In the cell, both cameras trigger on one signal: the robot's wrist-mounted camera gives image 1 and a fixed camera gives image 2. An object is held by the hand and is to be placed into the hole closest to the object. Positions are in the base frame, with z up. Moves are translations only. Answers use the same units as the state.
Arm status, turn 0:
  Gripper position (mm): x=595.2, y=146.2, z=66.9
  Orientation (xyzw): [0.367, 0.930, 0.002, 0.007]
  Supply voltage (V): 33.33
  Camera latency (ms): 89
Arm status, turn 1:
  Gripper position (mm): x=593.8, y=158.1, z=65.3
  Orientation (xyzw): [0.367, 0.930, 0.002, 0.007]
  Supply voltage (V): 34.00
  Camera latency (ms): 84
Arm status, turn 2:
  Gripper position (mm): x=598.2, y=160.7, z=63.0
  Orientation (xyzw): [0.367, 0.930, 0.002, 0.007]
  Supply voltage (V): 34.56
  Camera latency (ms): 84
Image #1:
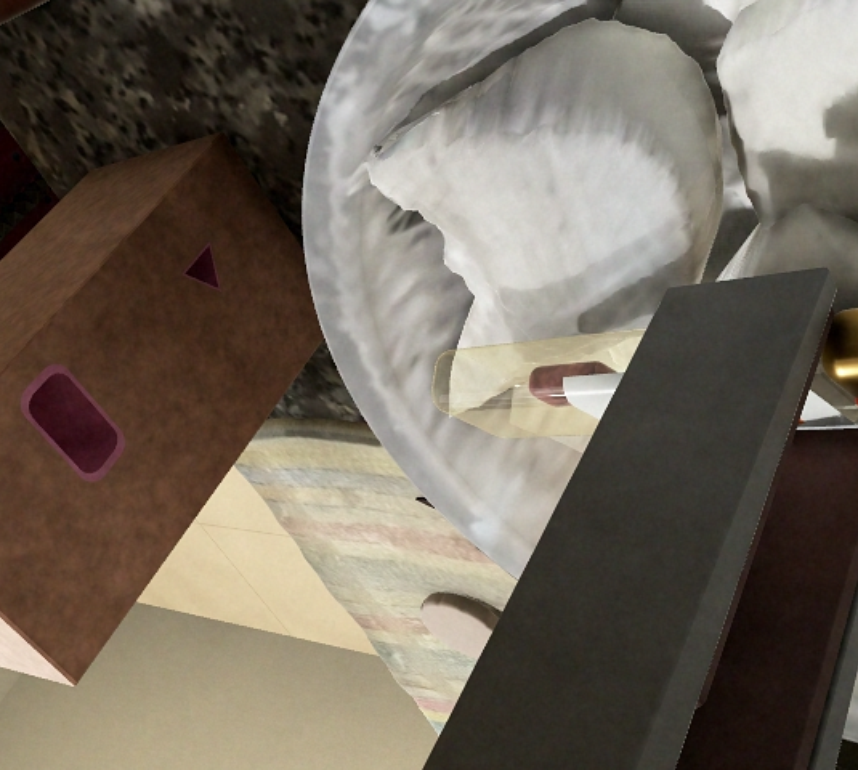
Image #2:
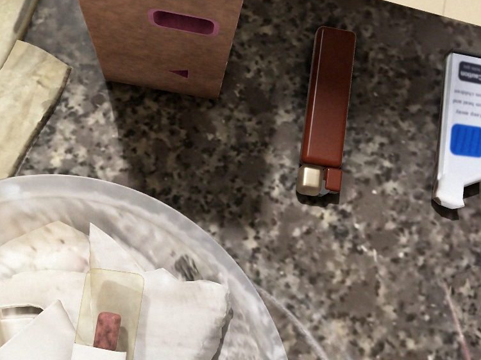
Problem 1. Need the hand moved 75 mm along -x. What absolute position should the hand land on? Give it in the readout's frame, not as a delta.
x=523.2, y=160.7, z=63.0
